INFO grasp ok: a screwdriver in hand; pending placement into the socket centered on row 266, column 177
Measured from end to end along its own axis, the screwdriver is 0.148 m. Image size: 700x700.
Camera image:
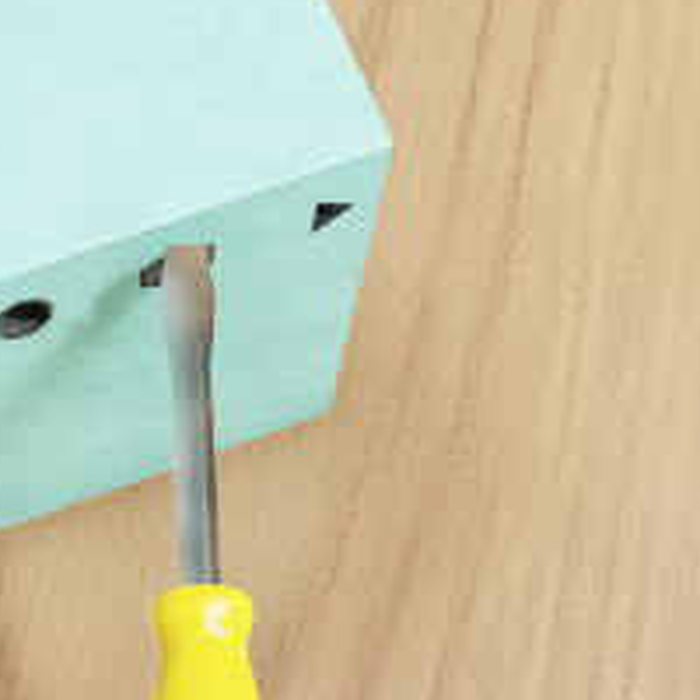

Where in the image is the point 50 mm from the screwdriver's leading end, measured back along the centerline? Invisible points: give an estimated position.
[200, 634]

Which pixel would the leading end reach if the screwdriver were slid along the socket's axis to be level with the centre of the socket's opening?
[174, 221]

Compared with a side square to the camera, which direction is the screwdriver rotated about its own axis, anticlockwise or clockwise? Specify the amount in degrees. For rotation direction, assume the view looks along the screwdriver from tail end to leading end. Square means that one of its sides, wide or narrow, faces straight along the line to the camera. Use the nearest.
Hard to tell from this view: probably between 20° clockwise and 10° anticlockwise. I'd look again from closer, or from another side.

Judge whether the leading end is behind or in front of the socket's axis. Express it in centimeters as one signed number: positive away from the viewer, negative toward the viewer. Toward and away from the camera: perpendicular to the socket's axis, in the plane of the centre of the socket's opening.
-0.98

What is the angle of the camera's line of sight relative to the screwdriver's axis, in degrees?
58°

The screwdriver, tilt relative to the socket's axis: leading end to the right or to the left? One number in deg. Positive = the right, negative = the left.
19

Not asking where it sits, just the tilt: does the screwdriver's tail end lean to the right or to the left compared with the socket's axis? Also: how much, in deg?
Left, 19°

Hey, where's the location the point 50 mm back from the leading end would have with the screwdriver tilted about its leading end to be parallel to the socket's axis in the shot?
[341, 604]

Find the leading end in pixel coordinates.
[185, 246]
